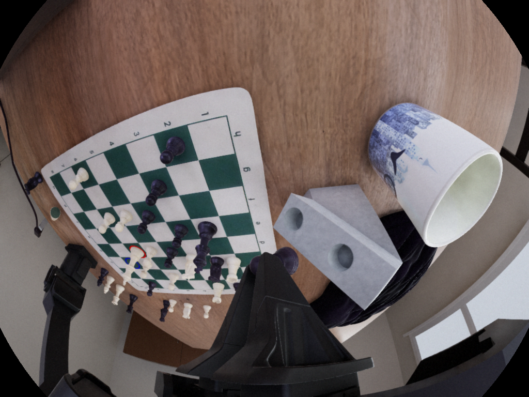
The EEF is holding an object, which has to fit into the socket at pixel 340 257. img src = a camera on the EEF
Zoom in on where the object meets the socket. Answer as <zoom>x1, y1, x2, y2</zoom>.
<zoom>230, 170, 400, 340</zoom>
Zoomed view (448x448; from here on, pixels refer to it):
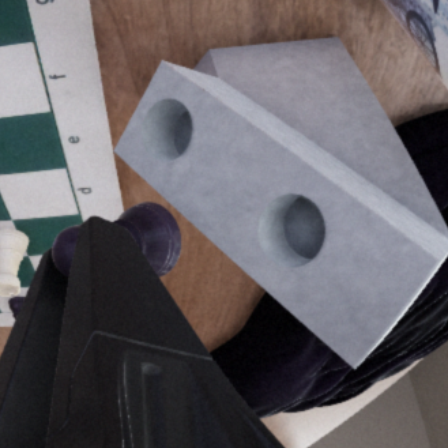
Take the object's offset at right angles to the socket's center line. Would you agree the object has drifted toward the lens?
No
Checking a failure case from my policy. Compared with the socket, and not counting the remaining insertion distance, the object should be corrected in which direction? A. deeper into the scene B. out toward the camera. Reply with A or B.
B
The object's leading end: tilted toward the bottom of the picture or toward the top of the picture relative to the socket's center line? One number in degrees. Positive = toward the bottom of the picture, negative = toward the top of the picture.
-2.8
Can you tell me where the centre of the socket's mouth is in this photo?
x=290, y=230
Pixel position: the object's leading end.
x=149, y=240
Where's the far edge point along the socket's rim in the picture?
x=258, y=236
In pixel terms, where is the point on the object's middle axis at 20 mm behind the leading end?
x=96, y=249
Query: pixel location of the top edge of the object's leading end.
x=144, y=202
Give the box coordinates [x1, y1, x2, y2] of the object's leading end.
[120, 201, 182, 277]
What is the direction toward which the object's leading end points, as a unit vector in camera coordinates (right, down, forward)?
[0.69, 0.12, 0.71]
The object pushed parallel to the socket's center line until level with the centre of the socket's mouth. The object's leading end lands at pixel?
x=215, y=232
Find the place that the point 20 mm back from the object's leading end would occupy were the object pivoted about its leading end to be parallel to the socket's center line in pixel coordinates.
x=95, y=245
